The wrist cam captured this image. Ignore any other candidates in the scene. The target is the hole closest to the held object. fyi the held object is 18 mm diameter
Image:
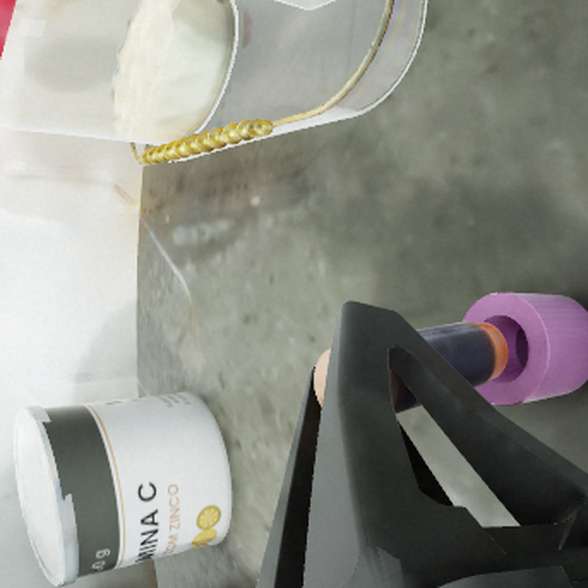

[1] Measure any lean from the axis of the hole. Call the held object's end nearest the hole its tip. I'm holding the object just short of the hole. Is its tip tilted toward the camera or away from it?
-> Away from the camera.
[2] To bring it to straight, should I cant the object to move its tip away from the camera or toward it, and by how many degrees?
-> Tip toward the camera, 5°
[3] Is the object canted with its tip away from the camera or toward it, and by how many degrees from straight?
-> Tip away from the camera, 5°
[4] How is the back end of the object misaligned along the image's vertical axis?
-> Tilted down
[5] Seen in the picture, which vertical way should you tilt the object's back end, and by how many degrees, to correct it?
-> Up, 5°
